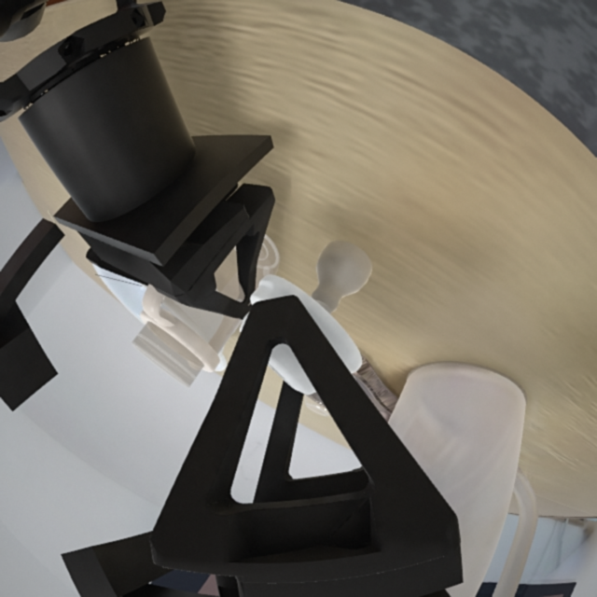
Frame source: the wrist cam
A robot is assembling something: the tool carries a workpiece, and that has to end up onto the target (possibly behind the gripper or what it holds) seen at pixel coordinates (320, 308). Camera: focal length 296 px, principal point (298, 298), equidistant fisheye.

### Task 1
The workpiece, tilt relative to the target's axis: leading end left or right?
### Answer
Right
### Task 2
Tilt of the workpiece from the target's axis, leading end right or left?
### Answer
Right
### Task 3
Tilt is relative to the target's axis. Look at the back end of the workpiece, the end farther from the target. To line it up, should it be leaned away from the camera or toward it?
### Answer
Toward it
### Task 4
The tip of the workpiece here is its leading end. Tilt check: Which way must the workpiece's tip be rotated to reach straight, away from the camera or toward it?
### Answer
The tip must be rotated 12° away from the camera.
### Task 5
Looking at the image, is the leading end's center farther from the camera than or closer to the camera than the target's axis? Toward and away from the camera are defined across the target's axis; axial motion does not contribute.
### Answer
Closer
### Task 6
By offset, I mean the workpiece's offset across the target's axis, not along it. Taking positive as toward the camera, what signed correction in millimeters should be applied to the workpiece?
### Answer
-2.1 mm
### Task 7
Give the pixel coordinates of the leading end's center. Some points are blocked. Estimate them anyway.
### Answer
(311, 322)
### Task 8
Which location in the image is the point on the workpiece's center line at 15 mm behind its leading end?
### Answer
(285, 349)
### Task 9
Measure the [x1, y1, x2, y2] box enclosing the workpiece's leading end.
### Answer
[265, 273, 363, 365]
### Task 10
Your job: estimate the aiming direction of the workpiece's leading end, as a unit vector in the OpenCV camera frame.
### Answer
[0.68, -0.69, 0.26]
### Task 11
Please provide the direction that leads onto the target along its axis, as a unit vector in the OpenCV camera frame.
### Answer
[0.47, -0.74, 0.48]
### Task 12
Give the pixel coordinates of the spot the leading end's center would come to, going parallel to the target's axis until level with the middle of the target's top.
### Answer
(321, 306)
